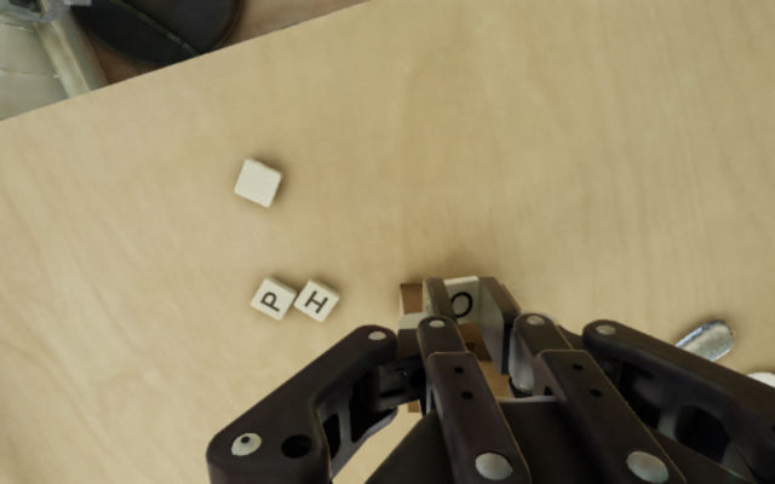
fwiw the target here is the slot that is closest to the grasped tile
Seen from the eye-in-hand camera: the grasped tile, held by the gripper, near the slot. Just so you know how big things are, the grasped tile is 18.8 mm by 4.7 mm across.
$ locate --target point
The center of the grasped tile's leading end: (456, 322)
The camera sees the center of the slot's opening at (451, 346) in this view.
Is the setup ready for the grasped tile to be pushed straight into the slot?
No. Roll the grasped tile 18° clockwise, as seen from its tail end. Shift the grasped tile 1.3 mm left and 4.6 mm toward the camera. Then push it straight in.
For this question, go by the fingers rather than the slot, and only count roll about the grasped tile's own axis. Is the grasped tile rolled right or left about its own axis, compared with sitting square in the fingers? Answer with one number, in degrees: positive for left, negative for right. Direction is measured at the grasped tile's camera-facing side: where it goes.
-17
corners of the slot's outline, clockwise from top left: (425, 342), (475, 342), (479, 351), (427, 351)
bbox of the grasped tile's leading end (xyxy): [433, 316, 479, 329]
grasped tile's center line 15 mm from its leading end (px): (458, 289)
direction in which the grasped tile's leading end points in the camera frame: [0.01, 0.95, 0.30]
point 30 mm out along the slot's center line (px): (455, 277)
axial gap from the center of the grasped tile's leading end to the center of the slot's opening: 8.6 mm
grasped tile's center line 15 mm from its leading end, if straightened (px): (458, 288)
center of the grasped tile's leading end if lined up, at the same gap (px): (452, 327)
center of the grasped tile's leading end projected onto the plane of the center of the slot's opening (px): (455, 341)
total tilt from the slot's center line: 1°
